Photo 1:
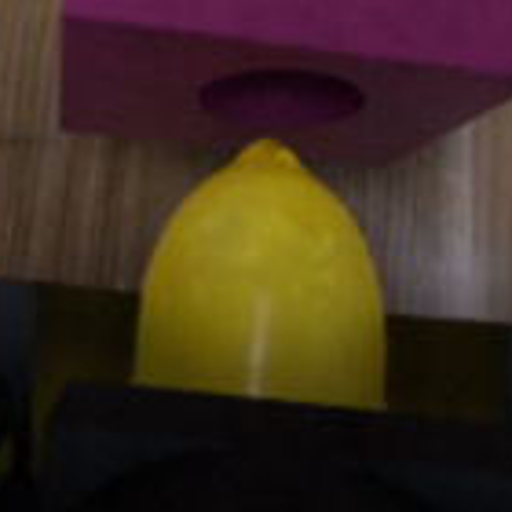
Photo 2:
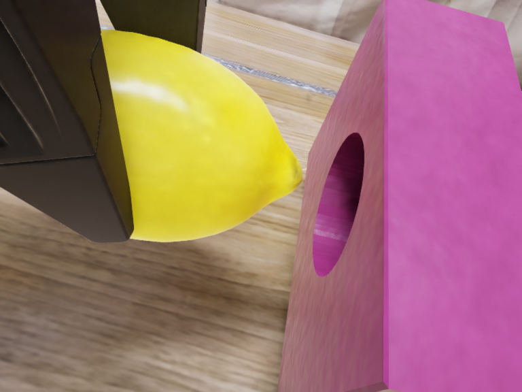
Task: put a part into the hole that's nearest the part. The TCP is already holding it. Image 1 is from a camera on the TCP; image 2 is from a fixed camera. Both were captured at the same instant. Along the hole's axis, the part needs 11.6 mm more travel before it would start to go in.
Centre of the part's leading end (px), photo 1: [268, 138]
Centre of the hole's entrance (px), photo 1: [280, 102]
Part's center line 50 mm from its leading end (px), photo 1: [258, 341]
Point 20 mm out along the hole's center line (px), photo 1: [278, 174]
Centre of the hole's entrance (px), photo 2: [335, 204]
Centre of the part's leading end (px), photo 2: [302, 178]
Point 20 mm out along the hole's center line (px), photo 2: [271, 188]
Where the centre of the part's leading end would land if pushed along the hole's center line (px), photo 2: [339, 188]
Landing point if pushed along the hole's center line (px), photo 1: [269, 96]

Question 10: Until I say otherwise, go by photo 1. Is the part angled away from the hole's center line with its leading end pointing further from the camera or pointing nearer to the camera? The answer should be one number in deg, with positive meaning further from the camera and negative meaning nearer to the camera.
-2

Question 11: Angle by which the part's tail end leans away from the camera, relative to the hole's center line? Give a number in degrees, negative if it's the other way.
2

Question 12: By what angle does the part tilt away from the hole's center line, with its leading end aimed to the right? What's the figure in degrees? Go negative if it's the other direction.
1

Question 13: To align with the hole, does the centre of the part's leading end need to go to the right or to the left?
Right

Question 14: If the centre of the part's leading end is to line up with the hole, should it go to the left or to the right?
Right

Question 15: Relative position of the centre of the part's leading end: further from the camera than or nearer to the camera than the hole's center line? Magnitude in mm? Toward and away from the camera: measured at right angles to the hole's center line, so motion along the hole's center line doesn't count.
Nearer, 4.1 mm

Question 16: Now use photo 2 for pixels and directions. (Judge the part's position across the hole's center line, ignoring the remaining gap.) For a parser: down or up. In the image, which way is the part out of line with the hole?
up
